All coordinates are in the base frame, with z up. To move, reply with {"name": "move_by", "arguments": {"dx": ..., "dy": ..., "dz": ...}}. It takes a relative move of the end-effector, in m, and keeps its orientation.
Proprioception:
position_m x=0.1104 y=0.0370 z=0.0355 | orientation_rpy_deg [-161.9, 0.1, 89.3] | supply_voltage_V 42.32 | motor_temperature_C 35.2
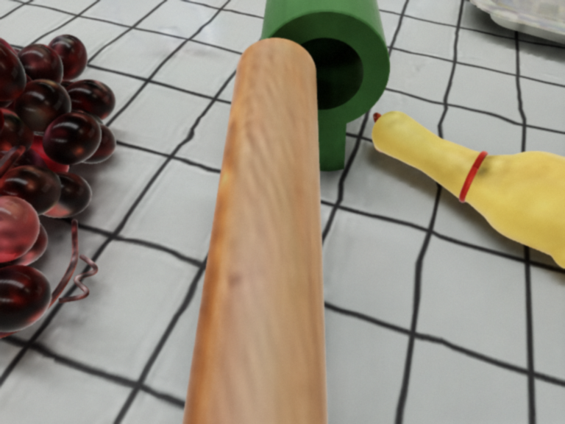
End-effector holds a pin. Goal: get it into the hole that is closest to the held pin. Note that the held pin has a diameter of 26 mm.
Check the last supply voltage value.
42.32 V
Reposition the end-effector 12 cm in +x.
{"name": "move_by", "arguments": {"dx": 0.1200, "dy": 0.0000, "dz": 0.0000}}
